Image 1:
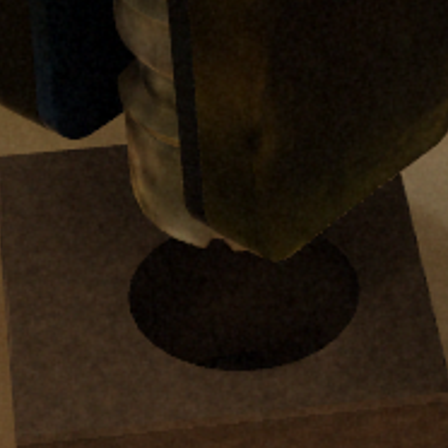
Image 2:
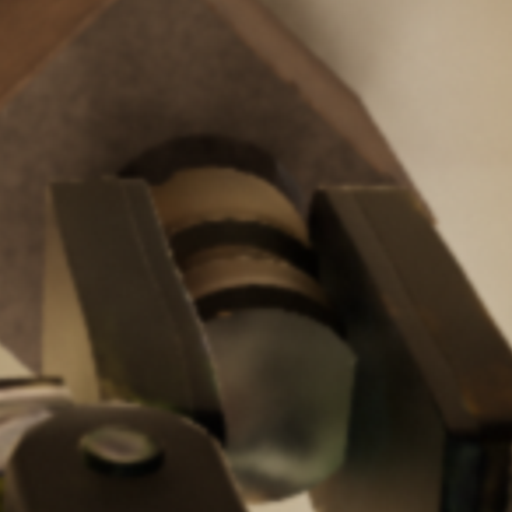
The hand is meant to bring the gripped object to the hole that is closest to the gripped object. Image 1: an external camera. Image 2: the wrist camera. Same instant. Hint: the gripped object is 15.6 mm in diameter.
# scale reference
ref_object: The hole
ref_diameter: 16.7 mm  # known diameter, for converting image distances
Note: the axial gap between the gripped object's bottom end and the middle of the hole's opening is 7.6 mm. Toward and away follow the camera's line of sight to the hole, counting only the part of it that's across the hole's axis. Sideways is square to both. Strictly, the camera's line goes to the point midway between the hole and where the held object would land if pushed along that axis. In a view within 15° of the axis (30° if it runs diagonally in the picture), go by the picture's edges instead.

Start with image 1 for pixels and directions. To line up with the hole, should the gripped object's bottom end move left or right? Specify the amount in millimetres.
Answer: 0.3 mm left

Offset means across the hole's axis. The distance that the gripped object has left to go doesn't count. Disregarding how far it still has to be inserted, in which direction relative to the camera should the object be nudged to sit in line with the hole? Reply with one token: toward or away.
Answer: toward
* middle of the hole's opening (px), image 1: x=244, y=292
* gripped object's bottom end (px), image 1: x=242, y=189
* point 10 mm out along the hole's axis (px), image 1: x=237, y=181
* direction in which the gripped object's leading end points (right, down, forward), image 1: [0.03, 0.61, 0.80]
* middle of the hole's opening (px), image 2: x=200, y=235
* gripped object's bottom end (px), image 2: x=202, y=256
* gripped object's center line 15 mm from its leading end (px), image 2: x=236, y=353
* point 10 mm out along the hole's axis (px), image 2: x=221, y=291
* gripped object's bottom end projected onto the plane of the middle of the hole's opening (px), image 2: x=187, y=214
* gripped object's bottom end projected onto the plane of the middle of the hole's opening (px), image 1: x=247, y=273
